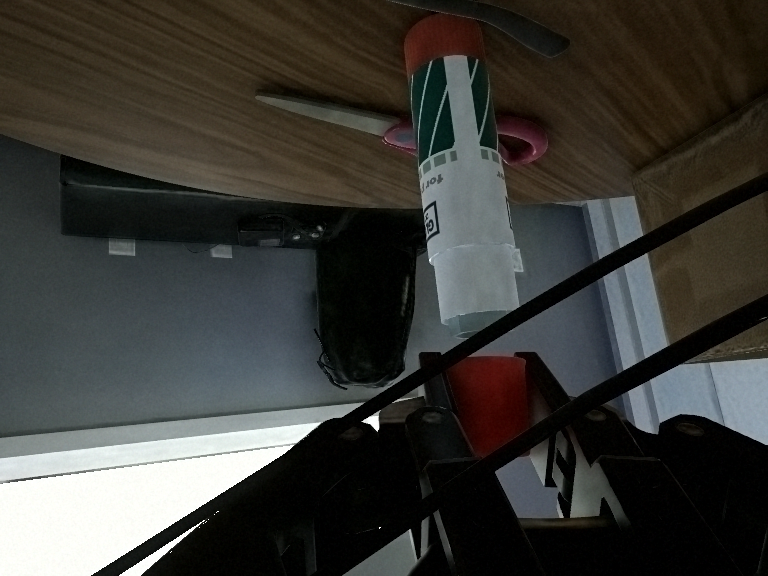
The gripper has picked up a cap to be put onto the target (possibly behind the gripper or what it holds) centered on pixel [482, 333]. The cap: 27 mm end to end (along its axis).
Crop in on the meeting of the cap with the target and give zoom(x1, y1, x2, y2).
zoom(420, 280, 640, 500)
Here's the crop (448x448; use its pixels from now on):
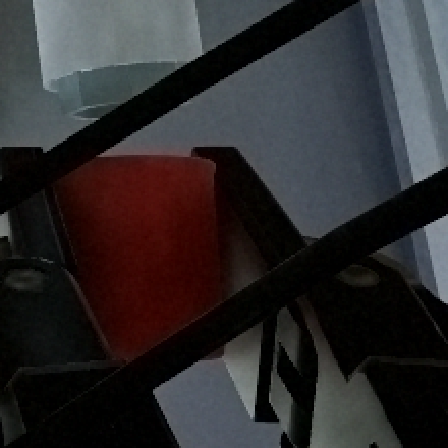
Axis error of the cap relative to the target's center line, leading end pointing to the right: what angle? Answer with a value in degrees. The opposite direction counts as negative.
4
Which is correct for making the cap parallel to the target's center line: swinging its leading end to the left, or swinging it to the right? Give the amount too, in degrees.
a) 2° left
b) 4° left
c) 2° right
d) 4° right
b
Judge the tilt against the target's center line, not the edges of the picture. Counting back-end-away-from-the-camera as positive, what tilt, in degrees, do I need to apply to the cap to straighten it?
2 degrees
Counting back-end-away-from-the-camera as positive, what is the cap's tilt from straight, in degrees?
-2 degrees
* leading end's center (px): [121, 167]
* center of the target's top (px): [127, 109]
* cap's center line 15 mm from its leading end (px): [128, 273]
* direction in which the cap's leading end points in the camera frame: [-0.01, -0.97, 0.26]
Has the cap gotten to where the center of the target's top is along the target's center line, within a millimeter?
no
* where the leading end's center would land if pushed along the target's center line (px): [114, 110]
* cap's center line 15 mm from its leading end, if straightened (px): [136, 273]
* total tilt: 5°
